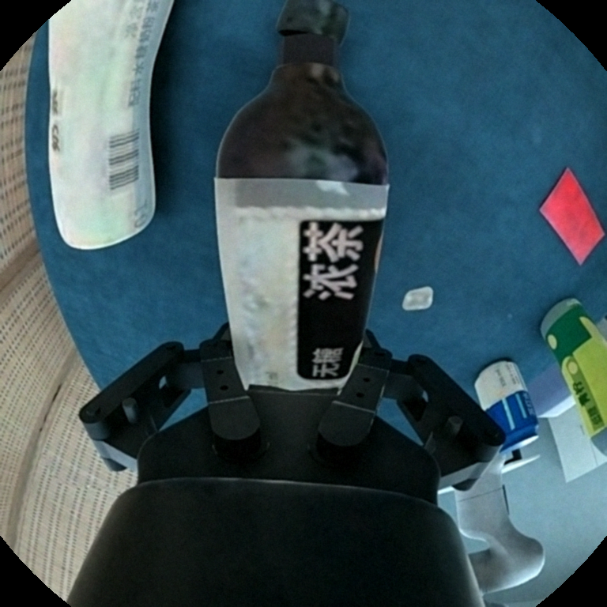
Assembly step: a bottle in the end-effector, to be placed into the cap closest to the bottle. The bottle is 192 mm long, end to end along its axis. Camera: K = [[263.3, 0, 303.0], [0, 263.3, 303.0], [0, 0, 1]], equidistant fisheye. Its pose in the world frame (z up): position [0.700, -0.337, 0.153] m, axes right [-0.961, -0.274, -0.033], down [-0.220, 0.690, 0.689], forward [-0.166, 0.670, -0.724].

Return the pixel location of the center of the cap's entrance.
x=308, y=38
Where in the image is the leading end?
x=308, y=44
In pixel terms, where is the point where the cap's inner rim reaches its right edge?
x=336, y=46
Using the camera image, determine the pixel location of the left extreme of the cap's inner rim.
x=278, y=31
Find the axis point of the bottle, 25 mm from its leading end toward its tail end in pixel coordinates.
x=306, y=102
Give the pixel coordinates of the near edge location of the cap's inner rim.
x=310, y=32
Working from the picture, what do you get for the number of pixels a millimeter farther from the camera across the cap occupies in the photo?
0.5
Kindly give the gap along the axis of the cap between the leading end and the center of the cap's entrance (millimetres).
5.9
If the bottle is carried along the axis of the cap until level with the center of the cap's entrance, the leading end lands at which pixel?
x=313, y=32
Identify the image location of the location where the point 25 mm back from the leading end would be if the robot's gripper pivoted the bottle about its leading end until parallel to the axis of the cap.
x=290, y=101
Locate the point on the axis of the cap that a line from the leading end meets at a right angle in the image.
x=304, y=49
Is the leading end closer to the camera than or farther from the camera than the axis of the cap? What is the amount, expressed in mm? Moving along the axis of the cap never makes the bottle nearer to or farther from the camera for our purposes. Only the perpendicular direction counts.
13.7 mm closer
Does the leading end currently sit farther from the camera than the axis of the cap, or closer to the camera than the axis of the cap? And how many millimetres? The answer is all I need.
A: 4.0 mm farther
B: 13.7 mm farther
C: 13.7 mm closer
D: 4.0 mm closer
C
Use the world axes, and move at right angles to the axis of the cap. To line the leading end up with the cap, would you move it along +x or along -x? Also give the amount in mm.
2.3 mm +x
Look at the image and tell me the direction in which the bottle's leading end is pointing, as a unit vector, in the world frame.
[0.24, -0.95, -0.20]
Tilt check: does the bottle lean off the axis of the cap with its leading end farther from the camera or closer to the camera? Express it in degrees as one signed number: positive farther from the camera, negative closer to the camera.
13
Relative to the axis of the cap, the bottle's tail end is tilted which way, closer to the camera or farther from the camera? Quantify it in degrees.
13° closer
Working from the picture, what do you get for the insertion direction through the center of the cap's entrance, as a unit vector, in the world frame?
[0.00, -1.00, 0.00]
